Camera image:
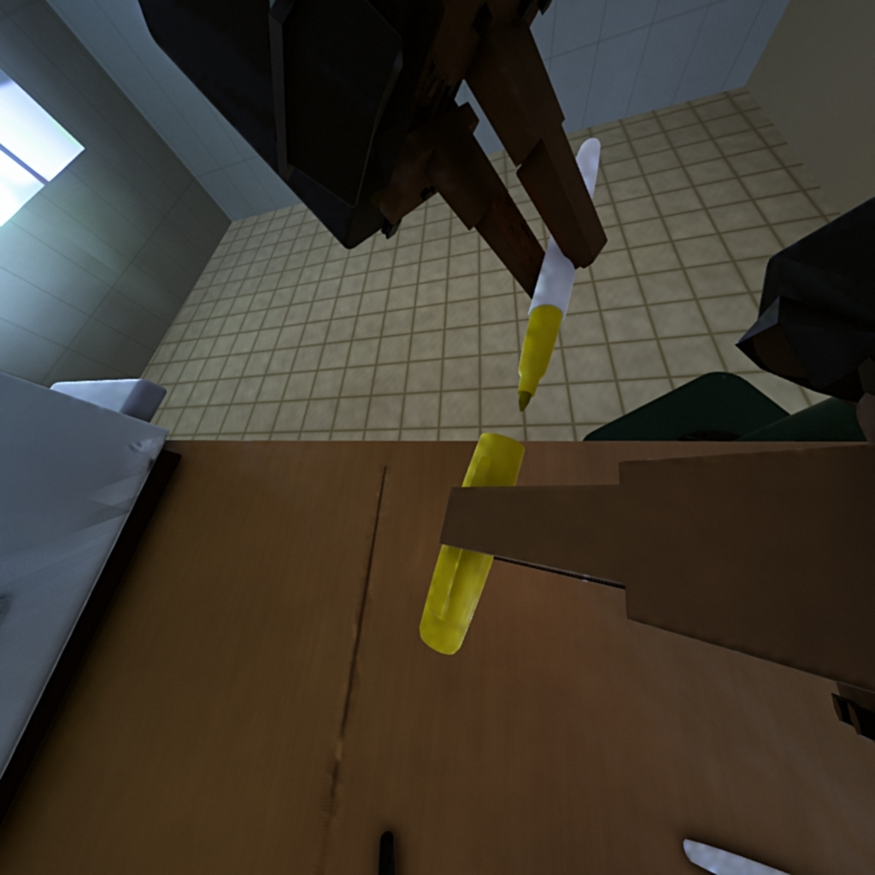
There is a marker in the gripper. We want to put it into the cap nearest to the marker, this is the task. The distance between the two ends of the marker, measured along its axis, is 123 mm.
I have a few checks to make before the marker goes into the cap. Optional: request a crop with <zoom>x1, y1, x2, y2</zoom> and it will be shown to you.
<zoom>420, 320, 580, 480</zoom>
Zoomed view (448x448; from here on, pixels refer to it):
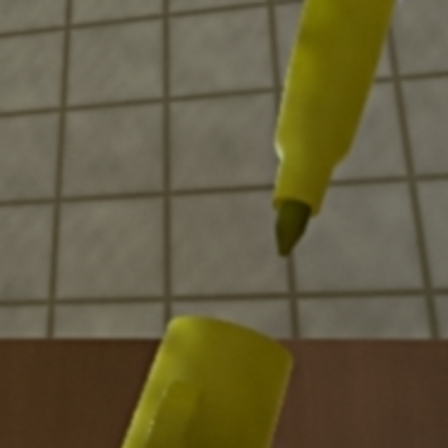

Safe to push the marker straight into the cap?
No. Swing the marker's rear end 2° to the right and 2° further from the camera, pivoting on its leading end. Shift the marker 2.6 mm to the left. Then guide it straight in.
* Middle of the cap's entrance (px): (228, 344)
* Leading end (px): (283, 255)
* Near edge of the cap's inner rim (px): (233, 325)
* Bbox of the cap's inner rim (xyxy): [175, 319, 284, 367]
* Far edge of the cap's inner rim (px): (224, 360)
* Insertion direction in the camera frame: [-0.36, 0.90, -0.26]
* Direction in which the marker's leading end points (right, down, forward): [-0.31, 0.92, -0.23]
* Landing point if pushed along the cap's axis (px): (251, 356)
